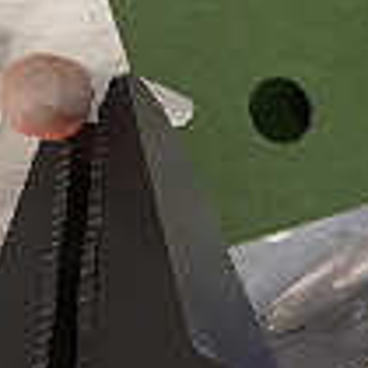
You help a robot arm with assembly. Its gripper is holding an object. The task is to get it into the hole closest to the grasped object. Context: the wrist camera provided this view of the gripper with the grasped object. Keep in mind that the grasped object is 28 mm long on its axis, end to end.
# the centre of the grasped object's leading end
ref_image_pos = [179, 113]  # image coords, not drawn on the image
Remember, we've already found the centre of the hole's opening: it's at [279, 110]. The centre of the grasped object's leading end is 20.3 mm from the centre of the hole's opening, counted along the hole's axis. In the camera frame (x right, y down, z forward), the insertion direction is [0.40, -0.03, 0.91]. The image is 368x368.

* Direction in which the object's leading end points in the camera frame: [0.45, 0.06, 0.89]
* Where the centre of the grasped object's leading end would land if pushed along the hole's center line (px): [248, 107]
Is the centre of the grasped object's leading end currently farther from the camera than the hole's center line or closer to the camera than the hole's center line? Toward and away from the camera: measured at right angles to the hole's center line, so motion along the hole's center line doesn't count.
Farther
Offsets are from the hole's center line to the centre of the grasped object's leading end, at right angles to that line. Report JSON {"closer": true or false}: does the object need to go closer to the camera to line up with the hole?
{"closer": true}
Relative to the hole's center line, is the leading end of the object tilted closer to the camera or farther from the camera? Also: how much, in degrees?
2° closer
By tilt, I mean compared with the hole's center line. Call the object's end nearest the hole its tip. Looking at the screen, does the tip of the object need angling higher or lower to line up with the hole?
Higher
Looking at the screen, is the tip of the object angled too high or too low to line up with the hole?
Too low
